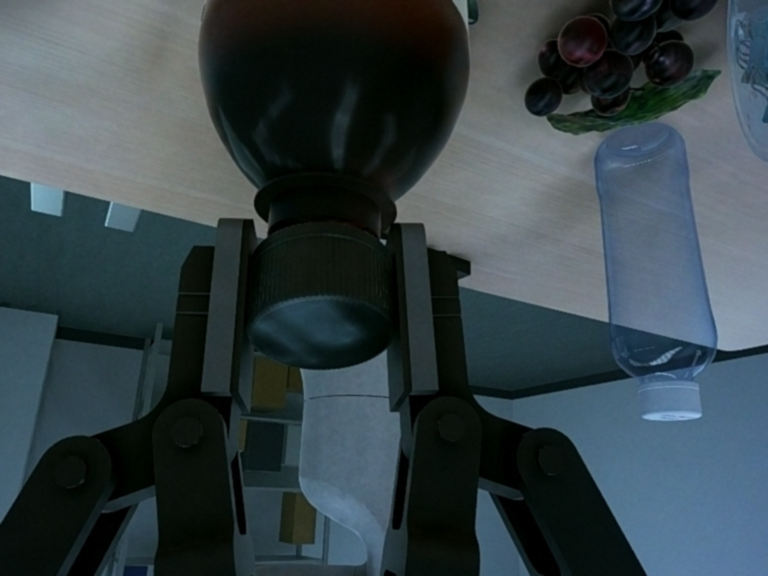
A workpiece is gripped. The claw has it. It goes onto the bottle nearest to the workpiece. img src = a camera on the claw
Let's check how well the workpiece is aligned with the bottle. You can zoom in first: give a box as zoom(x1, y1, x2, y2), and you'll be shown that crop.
zoom(210, 120, 510, 420)
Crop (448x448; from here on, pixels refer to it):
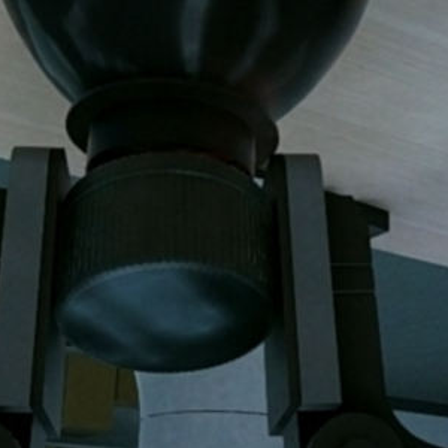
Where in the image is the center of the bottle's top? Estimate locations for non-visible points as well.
(173, 138)
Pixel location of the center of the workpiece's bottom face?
(168, 222)
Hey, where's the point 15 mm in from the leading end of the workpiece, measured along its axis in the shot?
(167, 309)
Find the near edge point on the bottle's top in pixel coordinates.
(177, 84)
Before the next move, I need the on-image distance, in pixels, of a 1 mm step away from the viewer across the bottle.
3.0
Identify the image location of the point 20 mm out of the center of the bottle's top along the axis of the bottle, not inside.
(164, 263)
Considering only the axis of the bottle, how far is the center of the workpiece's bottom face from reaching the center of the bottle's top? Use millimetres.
13.5 mm
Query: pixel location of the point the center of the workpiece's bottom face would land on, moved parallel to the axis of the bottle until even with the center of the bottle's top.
(174, 138)
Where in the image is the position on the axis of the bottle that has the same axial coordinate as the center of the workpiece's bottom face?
(167, 221)
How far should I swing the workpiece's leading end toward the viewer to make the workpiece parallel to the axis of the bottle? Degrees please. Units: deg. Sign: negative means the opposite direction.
16
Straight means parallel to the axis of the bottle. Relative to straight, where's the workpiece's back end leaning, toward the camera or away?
It's leaning toward the camera.
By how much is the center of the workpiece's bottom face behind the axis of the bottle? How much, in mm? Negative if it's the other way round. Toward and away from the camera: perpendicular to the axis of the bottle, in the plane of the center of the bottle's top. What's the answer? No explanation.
0.2
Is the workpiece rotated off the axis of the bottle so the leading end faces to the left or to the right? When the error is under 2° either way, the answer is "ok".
Left
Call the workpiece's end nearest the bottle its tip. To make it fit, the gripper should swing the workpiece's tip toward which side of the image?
Right
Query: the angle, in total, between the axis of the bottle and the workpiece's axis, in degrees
16°
